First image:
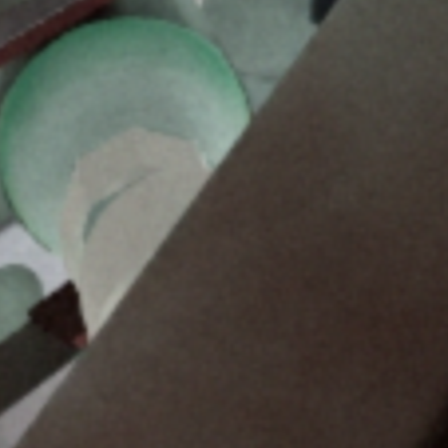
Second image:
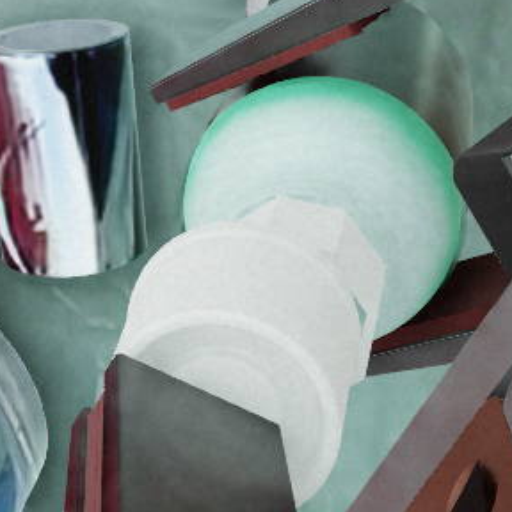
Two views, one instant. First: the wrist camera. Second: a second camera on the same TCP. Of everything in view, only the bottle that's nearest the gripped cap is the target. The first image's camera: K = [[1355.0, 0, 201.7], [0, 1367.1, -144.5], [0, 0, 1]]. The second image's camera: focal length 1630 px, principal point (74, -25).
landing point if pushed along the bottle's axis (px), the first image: (185, 262)
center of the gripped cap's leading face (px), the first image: (188, 273)

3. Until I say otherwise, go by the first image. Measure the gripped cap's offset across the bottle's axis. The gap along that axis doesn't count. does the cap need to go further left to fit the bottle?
yes

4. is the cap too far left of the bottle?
no
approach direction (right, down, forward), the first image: [-0.14, -0.13, 0.98]
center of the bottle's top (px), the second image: (283, 324)
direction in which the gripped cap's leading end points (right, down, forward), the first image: [-0.12, -0.06, 0.99]

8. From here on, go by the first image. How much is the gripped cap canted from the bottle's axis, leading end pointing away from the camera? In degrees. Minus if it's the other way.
+4

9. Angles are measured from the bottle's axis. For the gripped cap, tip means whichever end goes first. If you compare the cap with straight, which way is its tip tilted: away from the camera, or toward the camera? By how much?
Away from the camera, 4 degrees

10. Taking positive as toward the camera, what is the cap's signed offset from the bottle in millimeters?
-3.0 mm

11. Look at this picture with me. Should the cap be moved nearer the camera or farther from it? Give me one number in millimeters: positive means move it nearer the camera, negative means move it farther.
+3.0 mm
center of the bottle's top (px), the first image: (153, 252)
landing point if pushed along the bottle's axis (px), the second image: (248, 312)
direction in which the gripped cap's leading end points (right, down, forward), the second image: [0.22, -0.26, 0.94]
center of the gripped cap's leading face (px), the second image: (244, 323)
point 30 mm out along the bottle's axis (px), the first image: (178, 353)
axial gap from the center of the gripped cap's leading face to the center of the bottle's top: 3.5 mm
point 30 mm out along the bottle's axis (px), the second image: (251, 425)
